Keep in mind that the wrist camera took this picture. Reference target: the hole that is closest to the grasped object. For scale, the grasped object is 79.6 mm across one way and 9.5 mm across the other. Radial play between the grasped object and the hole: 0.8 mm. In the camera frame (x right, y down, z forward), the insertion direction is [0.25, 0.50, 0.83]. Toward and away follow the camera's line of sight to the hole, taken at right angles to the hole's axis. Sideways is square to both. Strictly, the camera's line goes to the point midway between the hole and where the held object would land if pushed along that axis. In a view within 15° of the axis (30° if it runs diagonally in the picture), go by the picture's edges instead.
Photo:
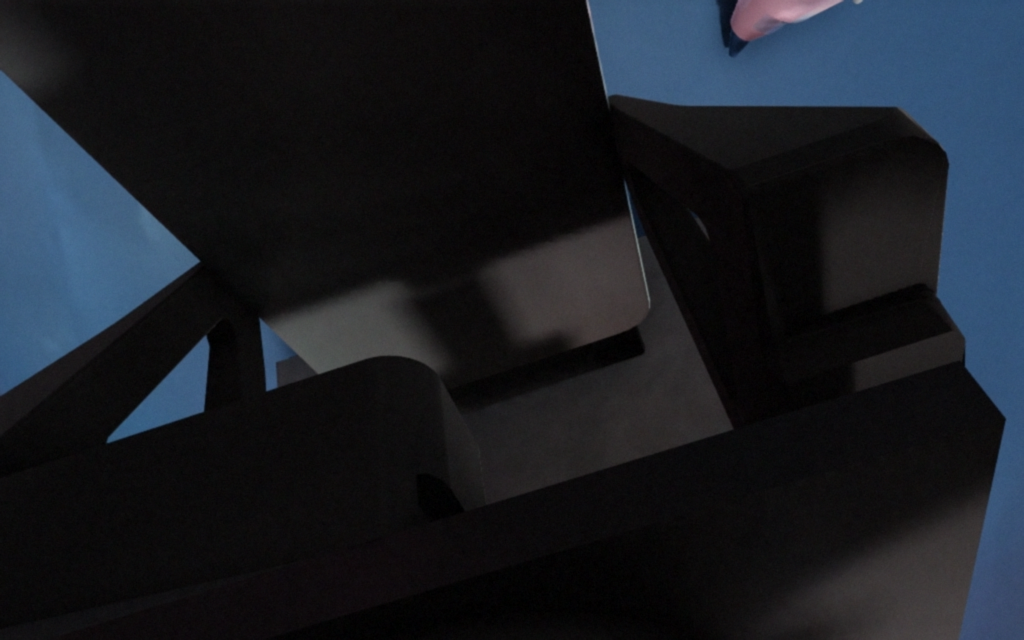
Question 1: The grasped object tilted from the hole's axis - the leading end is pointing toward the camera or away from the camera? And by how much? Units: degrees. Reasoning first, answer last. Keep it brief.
Leading end at (502, 357)
50 mm back along its center line: (439, 248)
If it were straight, that would be at (439, 245)
The difference has a component of 1.9 px toward the camera
At about 3.67 px/mm, that's 1.9 / 3.67 = 0.5 mm
Its rear end leans asin(0.5 / 50) = 1° that way, so its leading end points away from the camera
=> Away, 1°

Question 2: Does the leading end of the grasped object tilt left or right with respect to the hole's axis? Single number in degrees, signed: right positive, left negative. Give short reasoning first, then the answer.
Leading end at (502, 357)
50 mm back along its center line: (439, 248)
If it were straight, that would be at (439, 245)
The difference has a component of 1.7 px left
At about 4.83 px/mm, that's 1.7 / 4.83 = 0.4 mm
Its rear end leans asin(0.4 / 50) = 0° that way
=> 0

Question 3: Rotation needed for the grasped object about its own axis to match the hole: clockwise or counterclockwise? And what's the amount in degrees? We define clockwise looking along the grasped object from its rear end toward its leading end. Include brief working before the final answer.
Across its leading end, its midline runs from (373, 399) to (635, 313)
Matched to the hole, that would run from (374, 401) to (635, 312)
So it's rolled about 1° clockwise
=> Counterclockwise, 1°

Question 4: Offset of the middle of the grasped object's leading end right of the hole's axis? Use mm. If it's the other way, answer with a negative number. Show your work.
Leading end at (502, 357), hole at (497, 383)
Gap along the axis ≈ 10.5 mm
Pushed straight in, it lands at (512, 375)
Its miss has a component of 17.3 px right
Scale that way ≈ 3.71 px/mm
Offset = 17.3 / 3.71 = 4.7 mm
=> 4.7

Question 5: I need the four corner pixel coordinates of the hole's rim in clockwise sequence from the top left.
(355, 412), (634, 318), (647, 352), (360, 447)

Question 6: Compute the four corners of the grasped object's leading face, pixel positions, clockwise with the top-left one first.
(371, 384), (630, 299), (641, 329), (376, 415)

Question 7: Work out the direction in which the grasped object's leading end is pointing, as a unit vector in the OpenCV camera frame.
[0.25, 0.49, 0.83]
